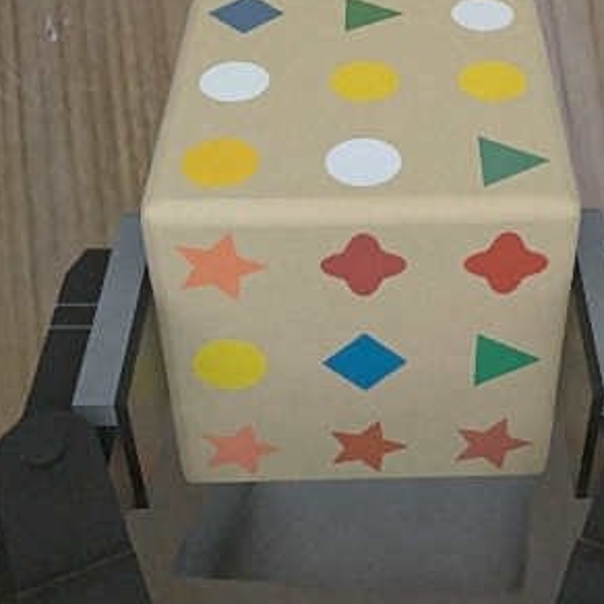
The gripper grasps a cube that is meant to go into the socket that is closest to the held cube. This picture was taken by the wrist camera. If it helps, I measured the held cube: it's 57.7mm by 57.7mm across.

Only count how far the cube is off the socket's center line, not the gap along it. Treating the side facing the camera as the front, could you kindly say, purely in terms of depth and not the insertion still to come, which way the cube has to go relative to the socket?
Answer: Toward the back
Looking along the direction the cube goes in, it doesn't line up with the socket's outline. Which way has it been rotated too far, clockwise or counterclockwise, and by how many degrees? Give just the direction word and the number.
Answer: counterclockwise 10
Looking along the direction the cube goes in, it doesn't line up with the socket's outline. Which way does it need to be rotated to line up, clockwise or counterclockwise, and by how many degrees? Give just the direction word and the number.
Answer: clockwise 10
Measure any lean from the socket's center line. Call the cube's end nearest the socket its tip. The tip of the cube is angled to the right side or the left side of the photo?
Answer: It is angled to the left side.
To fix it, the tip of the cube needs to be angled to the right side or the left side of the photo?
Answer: It needs to be angled to the right side.
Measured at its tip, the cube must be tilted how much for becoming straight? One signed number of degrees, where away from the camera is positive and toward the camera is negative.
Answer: -21°
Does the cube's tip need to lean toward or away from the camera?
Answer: It needs to lean toward the camera.
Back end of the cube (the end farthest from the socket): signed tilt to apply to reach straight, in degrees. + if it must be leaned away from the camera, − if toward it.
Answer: 21°
